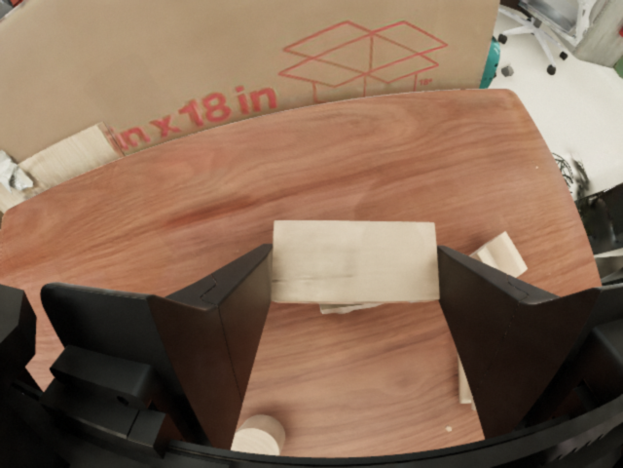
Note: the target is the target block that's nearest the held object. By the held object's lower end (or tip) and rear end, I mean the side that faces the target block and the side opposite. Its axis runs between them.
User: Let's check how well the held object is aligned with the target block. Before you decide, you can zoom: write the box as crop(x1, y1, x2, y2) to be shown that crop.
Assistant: crop(240, 100, 500, 360)
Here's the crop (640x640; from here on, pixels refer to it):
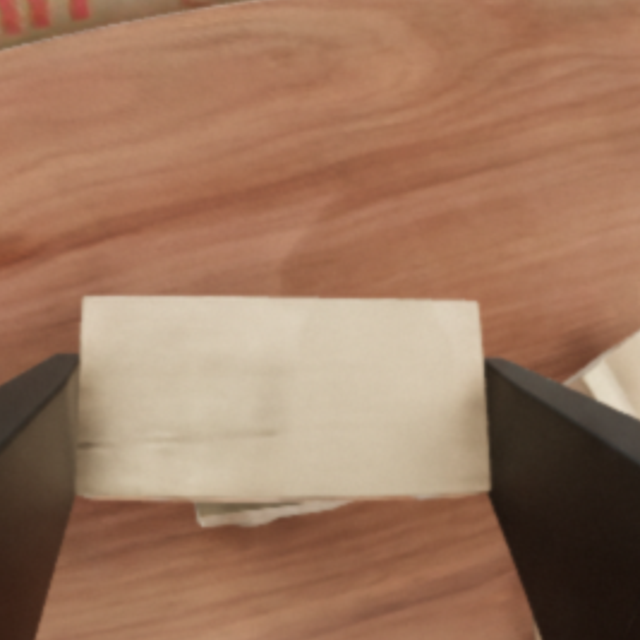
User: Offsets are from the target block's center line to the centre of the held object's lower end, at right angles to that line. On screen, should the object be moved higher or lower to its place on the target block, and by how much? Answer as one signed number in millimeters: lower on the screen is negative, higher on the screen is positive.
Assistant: -0.7 mm
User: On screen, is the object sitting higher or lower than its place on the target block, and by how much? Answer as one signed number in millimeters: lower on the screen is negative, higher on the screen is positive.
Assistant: +0.7 mm
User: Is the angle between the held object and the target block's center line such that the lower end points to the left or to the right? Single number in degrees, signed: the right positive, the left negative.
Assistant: 0.2
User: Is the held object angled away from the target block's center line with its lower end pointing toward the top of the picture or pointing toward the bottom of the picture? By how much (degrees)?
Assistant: 2.4° up
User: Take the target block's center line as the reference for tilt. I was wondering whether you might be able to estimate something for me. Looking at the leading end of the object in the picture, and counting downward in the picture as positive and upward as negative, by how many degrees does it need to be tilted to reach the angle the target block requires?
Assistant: +2.4°
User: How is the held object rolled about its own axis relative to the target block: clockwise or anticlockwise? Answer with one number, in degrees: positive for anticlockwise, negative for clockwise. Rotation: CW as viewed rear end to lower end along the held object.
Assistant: -8.3
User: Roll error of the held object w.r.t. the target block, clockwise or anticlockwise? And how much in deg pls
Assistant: 8.3° clockwise
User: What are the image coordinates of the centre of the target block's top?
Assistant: (277,417)
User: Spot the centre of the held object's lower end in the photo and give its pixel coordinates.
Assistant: (278,411)
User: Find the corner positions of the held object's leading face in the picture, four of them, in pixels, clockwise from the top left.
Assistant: (95,321), (450,325), (459,497), (88,499)
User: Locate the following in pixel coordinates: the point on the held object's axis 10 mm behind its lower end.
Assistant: (285,400)
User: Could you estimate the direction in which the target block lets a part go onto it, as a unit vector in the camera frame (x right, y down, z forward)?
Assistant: [0.03, 0.30, 0.95]
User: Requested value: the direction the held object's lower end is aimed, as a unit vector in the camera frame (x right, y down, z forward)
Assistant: [0.03, 0.26, 0.96]
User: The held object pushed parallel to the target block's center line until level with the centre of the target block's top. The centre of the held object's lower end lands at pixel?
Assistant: (277,412)
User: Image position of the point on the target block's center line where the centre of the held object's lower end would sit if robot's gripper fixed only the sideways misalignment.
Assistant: (278,415)
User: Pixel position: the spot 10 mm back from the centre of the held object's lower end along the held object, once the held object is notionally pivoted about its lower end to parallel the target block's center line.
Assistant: (286,397)
